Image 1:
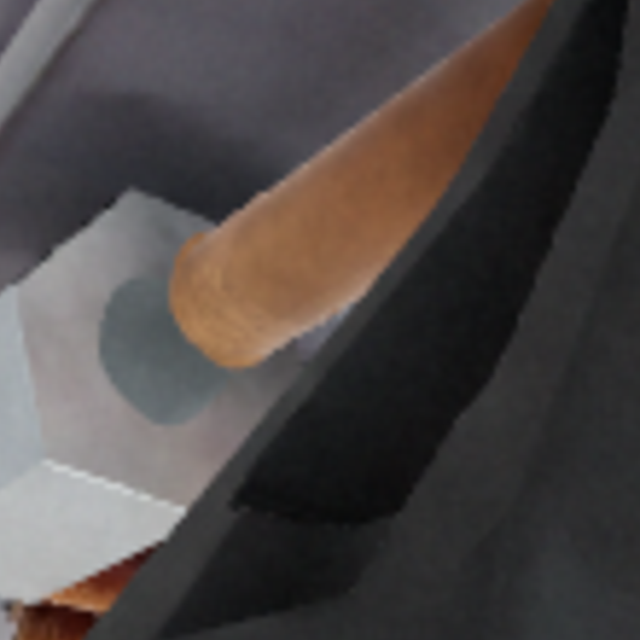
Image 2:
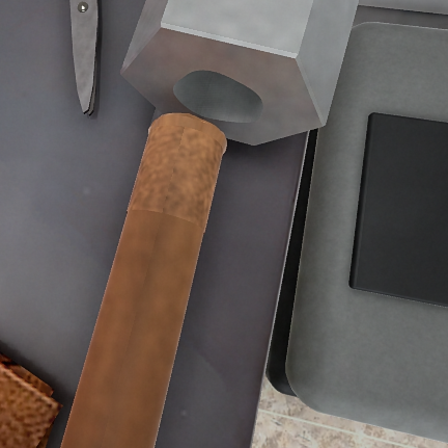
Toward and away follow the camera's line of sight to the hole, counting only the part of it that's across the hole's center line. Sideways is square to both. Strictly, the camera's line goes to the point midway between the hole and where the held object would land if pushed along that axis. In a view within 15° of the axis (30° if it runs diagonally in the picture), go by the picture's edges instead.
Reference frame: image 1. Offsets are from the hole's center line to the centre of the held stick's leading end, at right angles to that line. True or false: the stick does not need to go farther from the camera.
True

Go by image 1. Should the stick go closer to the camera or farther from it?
Closer

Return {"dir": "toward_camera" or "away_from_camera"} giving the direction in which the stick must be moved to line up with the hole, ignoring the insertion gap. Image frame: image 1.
{"dir": "toward_camera"}

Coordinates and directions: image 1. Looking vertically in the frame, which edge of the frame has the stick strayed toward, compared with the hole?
The top edge

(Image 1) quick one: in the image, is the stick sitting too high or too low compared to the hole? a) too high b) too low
a

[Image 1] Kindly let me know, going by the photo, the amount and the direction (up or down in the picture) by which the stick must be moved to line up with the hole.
Down, 0.7 mm

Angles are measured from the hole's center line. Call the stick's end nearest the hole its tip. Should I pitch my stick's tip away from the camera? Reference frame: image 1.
No.

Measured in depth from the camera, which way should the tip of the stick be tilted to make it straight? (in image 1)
Toward the camera

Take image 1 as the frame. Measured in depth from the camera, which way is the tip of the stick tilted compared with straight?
Away from the camera
